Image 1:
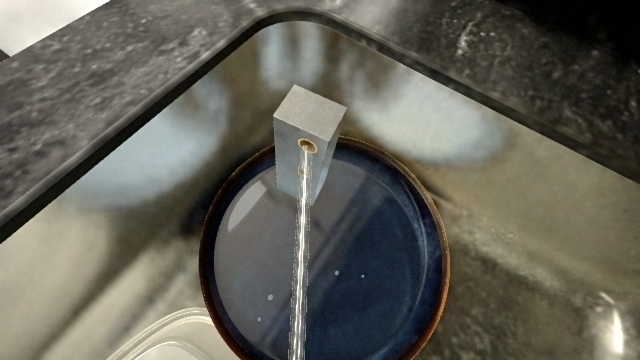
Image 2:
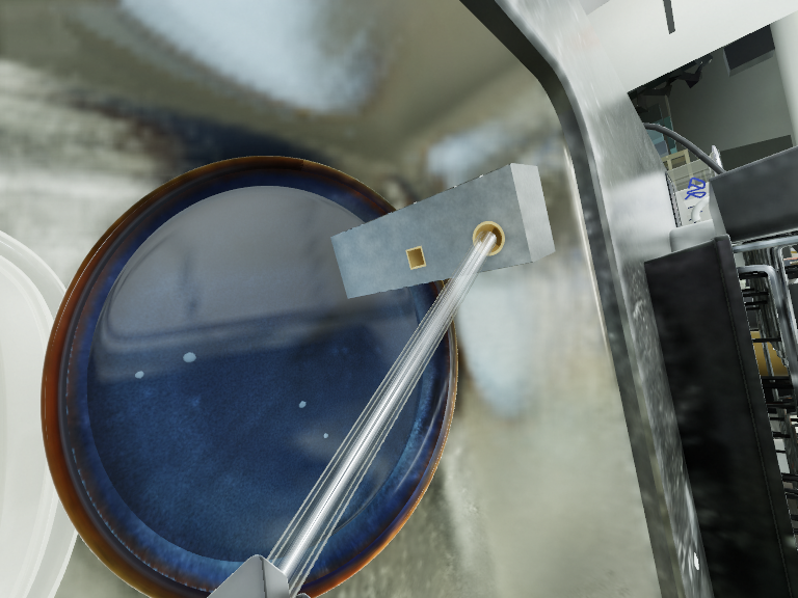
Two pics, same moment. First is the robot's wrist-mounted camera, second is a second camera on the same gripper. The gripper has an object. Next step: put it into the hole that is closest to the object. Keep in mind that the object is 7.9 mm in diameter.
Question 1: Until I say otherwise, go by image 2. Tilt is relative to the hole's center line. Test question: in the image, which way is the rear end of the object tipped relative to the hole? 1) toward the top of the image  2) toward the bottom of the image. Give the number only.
2
